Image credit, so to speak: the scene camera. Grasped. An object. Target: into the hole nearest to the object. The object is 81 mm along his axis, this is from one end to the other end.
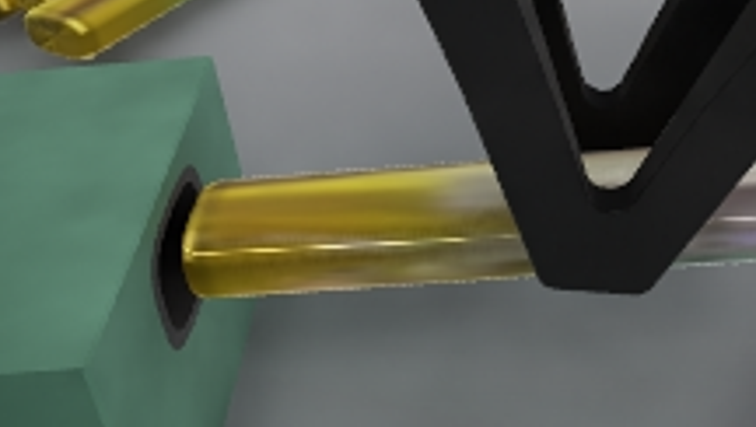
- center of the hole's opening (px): [184, 254]
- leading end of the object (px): [197, 238]
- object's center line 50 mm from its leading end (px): [558, 213]
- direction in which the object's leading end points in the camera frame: [-1.00, 0.06, 0.07]
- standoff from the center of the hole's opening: 2 mm
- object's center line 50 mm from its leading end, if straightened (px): [558, 211]
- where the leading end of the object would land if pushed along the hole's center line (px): [179, 240]
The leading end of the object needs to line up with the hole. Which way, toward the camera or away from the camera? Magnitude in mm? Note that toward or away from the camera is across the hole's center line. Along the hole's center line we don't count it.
away, 2 mm
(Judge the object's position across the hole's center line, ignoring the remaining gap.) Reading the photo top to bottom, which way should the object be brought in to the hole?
Toward the bottom
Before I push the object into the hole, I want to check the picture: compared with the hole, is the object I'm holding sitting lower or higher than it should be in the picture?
higher
